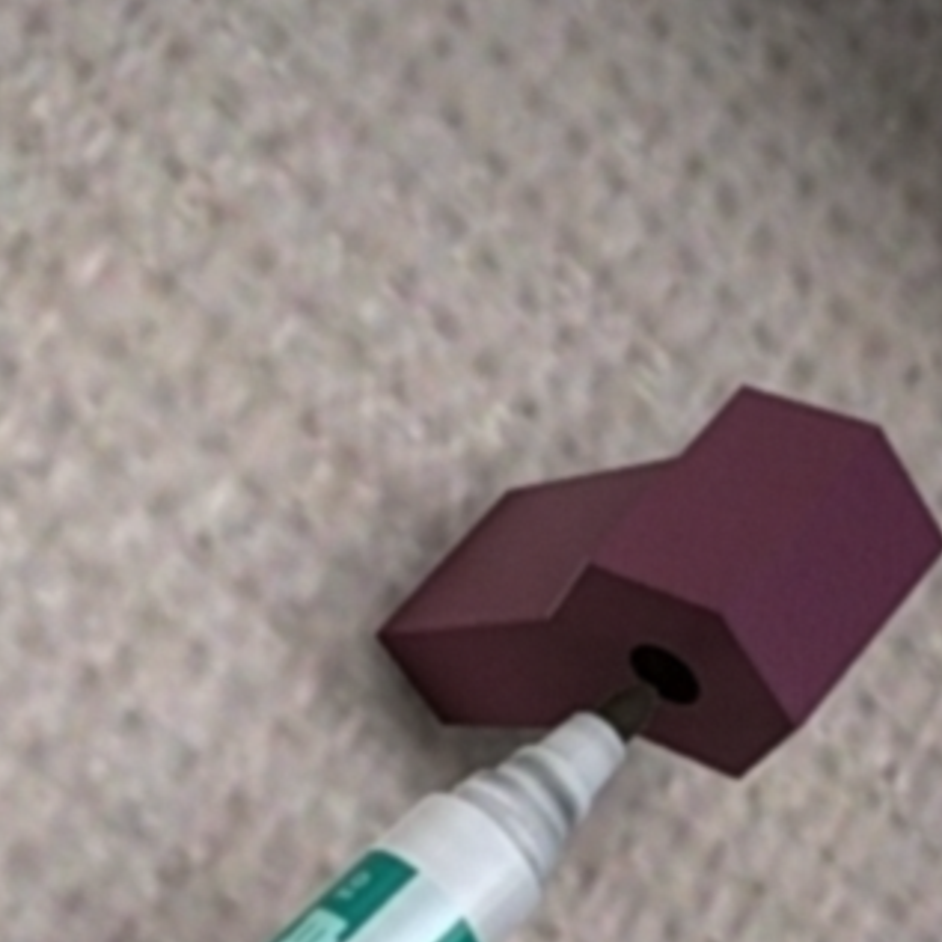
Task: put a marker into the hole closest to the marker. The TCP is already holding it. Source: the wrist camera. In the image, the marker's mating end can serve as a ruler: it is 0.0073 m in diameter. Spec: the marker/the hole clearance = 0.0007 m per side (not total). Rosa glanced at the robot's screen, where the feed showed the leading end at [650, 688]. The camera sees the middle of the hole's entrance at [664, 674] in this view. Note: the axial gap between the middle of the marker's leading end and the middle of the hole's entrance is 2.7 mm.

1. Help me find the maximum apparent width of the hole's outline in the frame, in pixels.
82

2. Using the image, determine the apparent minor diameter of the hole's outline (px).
42

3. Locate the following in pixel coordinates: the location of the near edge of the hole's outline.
[678, 658]

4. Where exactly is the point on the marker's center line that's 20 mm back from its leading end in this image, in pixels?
[524, 809]

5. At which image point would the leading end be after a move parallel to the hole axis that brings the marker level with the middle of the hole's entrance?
[665, 671]
